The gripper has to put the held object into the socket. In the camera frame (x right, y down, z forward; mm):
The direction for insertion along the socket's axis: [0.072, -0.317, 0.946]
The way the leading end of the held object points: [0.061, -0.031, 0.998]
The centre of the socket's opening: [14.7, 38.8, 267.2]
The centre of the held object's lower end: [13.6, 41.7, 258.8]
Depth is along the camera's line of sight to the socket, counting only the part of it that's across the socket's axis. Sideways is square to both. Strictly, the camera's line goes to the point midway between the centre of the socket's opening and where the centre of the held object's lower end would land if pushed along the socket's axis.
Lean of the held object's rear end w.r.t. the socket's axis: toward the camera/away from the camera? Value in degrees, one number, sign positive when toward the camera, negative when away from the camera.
17

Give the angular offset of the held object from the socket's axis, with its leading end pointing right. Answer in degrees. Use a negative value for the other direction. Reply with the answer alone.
0

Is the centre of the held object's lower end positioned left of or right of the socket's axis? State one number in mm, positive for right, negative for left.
-0.4
